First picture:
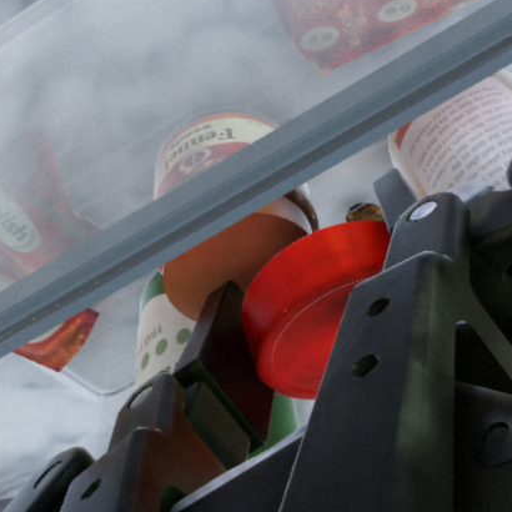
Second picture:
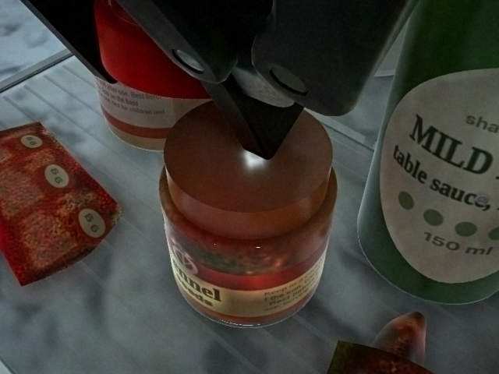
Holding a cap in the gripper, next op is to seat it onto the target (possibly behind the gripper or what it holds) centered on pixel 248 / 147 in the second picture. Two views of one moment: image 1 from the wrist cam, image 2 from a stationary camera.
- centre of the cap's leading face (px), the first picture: [335, 292]
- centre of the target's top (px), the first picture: [243, 274]
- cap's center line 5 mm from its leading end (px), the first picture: [343, 309]
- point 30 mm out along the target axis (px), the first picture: [259, 378]
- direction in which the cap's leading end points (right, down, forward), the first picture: [-0.30, -0.56, 0.77]
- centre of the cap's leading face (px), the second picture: [198, 51]
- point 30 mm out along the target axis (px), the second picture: [248, 33]
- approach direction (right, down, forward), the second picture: [0.00, 0.67, 0.74]
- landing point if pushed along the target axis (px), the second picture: [202, 101]
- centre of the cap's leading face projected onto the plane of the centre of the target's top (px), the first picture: [320, 248]
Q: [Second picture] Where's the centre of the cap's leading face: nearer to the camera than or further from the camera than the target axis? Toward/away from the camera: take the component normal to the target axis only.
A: further
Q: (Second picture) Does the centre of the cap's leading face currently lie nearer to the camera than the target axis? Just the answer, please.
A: no
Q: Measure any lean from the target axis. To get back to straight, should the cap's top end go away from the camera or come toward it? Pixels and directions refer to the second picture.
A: Toward
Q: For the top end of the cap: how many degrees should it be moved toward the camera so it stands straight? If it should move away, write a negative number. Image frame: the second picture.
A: +8°
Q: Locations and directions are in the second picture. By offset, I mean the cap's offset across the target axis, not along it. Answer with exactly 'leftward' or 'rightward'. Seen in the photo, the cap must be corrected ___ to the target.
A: rightward
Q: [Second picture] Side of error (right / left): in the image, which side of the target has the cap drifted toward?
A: Left
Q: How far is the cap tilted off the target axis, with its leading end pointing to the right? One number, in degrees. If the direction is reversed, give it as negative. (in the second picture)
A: -2
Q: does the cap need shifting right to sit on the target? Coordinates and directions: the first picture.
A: no
